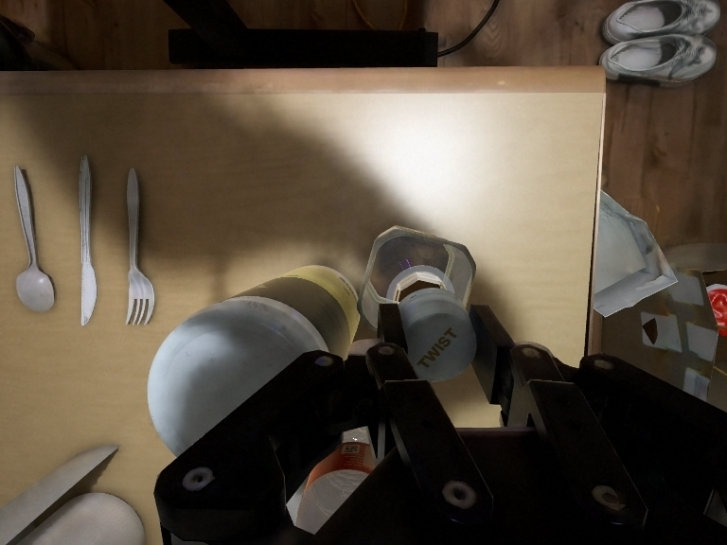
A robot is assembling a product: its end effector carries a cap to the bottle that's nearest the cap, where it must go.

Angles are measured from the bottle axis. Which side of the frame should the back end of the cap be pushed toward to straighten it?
Left
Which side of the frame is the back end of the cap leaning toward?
Right
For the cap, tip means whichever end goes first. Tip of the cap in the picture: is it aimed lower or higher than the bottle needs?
higher
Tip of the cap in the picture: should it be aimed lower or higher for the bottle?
lower
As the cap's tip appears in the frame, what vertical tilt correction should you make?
Tip tilted down
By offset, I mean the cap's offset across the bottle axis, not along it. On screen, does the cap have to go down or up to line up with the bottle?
Up
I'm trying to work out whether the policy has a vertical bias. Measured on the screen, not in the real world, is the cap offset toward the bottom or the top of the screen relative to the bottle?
Bottom
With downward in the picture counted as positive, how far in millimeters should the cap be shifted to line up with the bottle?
-5.4 mm
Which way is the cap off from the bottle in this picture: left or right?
right
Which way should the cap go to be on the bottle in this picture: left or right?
left
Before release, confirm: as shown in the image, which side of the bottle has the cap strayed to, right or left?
Right
